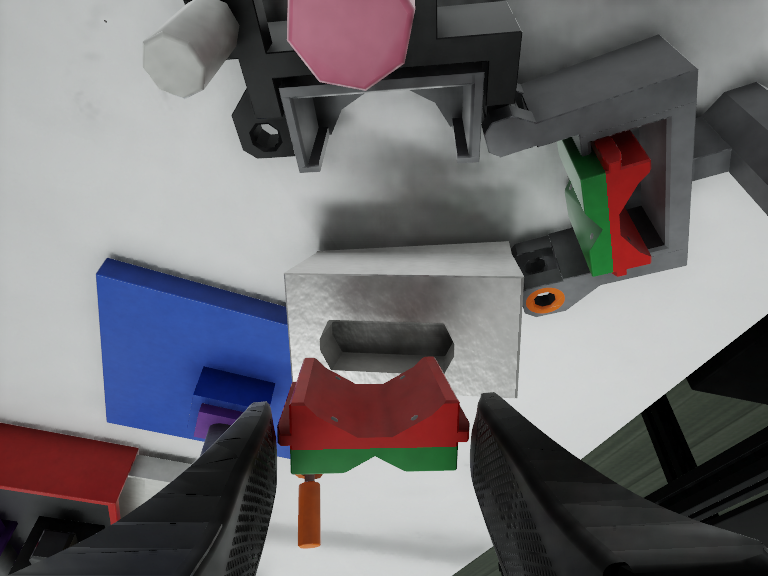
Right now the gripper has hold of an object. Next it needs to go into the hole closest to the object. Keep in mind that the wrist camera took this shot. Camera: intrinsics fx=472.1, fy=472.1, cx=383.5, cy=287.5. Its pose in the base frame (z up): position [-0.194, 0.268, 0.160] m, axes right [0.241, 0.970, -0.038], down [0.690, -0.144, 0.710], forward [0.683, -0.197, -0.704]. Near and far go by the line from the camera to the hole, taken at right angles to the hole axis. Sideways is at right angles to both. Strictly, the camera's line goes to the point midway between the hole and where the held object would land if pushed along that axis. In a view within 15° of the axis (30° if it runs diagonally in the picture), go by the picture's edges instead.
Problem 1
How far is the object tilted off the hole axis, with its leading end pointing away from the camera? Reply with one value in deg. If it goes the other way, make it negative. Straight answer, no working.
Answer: 9
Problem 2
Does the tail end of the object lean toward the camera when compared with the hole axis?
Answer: Yes
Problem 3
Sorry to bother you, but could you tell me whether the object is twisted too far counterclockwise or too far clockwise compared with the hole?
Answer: Clockwise
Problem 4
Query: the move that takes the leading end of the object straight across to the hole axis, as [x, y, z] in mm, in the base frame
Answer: [-2.9, 2.2, -1.7]
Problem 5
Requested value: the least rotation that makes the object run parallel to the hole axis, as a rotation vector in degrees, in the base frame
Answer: [12, 3, 7]
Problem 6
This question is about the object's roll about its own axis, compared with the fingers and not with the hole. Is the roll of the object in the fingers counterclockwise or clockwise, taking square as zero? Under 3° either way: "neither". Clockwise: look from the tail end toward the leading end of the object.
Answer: neither
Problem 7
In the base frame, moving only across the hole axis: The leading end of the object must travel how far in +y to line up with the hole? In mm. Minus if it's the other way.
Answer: 2.2
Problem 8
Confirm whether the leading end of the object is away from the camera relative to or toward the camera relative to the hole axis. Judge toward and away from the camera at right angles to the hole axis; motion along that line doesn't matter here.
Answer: Away
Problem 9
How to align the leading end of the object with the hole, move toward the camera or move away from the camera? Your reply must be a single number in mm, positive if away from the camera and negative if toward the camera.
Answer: -4.0
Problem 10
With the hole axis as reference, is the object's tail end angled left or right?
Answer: Right
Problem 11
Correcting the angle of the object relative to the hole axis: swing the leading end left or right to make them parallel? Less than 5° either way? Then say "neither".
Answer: Right
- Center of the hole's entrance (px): (385, 347)
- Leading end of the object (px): (369, 384)
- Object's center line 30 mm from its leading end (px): (374, 427)
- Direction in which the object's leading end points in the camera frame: [-0.07, -0.17, 0.98]
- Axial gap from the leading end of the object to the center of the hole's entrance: 23.1 mm
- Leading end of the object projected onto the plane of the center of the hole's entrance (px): (381, 356)
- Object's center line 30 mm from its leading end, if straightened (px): (348, 436)
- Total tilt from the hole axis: 14°
